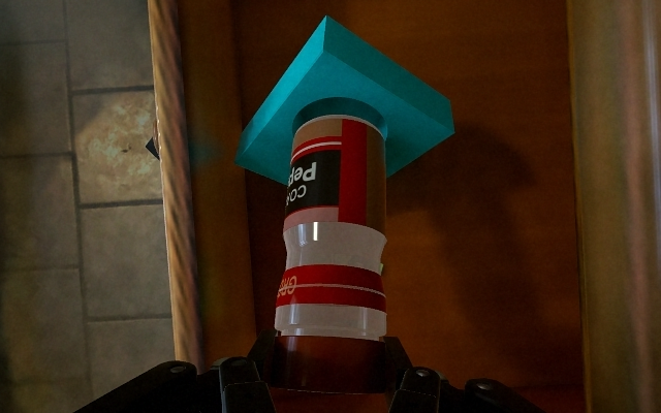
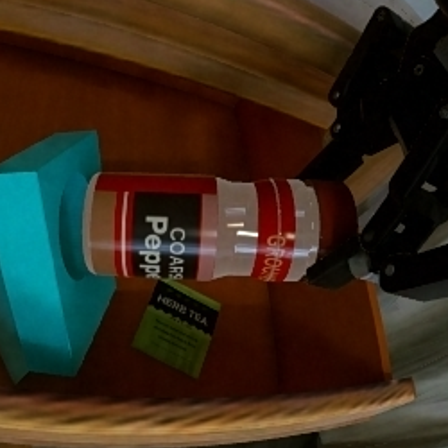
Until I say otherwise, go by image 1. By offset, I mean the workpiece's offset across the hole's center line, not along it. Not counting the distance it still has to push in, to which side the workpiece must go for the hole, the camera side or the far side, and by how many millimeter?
To the far side, 3 mm.
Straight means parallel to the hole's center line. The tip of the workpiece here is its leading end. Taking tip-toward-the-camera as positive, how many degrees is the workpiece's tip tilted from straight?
7 degrees
